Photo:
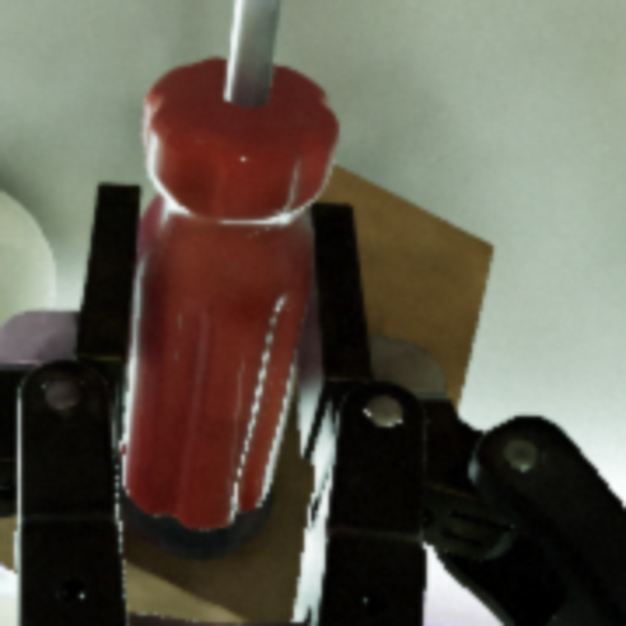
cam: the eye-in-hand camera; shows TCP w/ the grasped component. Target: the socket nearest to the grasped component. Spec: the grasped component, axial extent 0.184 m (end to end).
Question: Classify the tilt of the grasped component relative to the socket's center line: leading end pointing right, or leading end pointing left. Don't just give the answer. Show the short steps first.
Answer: Leading end at (194,477)
50 mm back along its center line: (221,291)
If it were straight, that would be at (294,354)
The difference has a component of 64.0 px left
At about 5.92 px/mm, that's 64.0 / 5.92 = 10.8 mm
Its rear end leans asin(10.8 / 50) = 12° that way, so its leading end points right
So: Right

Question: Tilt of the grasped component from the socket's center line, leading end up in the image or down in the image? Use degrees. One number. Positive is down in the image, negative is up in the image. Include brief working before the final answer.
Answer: Leading end at (194,477)
50 mm back along its center line: (221,291)
If it were straight, that would be at (294,354)
The difference has a component of 62.2 px up in the image
At about 5.23 px/mm, that's 62.2 / 5.23 = 11.9 mm
Its rear end leans asin(11.9 / 50) = 14° that way, so its leading end points down in the image
So: 14

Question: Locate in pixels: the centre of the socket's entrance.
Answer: (190,476)

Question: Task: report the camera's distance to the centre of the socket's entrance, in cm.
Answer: 20.7 cm

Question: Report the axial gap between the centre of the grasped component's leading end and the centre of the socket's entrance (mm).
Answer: 4.0

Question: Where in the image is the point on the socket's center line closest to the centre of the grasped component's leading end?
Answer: (196,468)

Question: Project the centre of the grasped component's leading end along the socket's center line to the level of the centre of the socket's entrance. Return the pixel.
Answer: (188,484)

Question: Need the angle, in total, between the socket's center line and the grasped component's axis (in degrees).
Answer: 19
